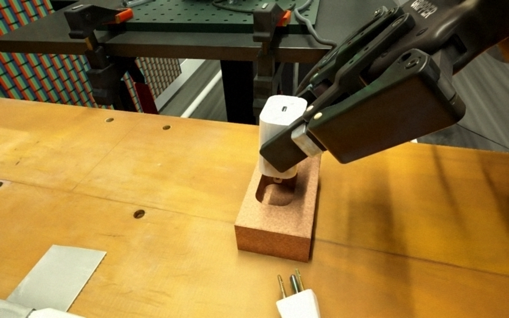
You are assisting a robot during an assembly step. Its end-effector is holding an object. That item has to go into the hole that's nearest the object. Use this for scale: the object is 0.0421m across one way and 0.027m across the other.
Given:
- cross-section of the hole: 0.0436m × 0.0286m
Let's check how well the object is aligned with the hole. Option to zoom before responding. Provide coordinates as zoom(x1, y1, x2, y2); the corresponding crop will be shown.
zoom(200, 40, 380, 220)
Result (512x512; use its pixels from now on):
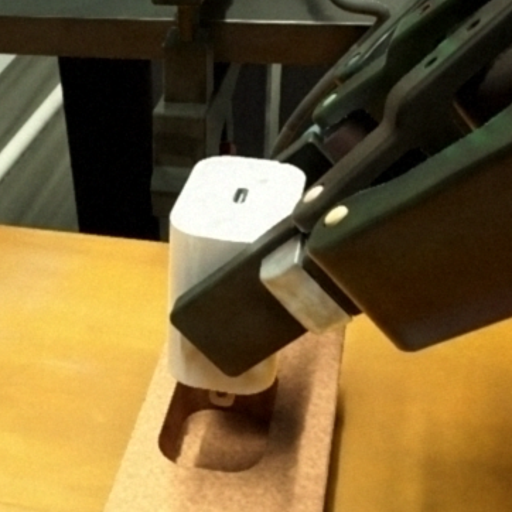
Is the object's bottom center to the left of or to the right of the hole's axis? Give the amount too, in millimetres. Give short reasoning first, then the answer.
Bottom at [225, 389], hole at [220, 410]
Gap along the axis ≈ 7.9 mm
Pushed straight in, it lands at [225, 410]
Its miss has a component of 5.6 px to the right
Scale that way ≈ 3.64 px/mm
Offset = 5.6 / 3.64 = 1.5 mm
=> Right, 1.5 mm
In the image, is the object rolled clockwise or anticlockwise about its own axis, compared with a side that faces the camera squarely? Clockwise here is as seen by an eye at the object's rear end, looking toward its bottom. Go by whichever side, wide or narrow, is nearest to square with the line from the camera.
Clockwise
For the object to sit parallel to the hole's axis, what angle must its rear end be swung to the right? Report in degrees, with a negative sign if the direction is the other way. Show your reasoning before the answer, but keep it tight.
Bottom at [225, 389]
50 mm back along its center line: [238, 224]
If it were straight, that would be at [226, 233]
The difference has a component of 11.9 px to the right
At about 4.29 px/mm, that's 11.9 / 4.29 = 2.8 mm
Its rear end leans asin(2.8 / 50) = 3° that way, so its bottom points to the left
=> -3
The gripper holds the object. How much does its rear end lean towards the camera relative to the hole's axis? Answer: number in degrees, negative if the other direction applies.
-5
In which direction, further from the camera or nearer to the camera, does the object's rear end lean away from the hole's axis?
Further
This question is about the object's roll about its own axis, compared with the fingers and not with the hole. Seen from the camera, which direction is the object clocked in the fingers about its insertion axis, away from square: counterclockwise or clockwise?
clockwise
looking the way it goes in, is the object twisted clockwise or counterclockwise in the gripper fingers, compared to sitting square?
clockwise
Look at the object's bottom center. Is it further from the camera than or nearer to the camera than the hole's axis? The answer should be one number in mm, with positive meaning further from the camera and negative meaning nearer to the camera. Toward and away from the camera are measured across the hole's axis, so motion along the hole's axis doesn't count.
-0.1
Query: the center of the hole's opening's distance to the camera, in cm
23.9 cm
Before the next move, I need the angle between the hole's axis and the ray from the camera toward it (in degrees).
45 degrees
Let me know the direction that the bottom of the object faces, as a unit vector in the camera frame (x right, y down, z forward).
[-0.01, 0.81, 0.58]
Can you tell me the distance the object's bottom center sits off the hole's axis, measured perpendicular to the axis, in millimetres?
1.5 mm
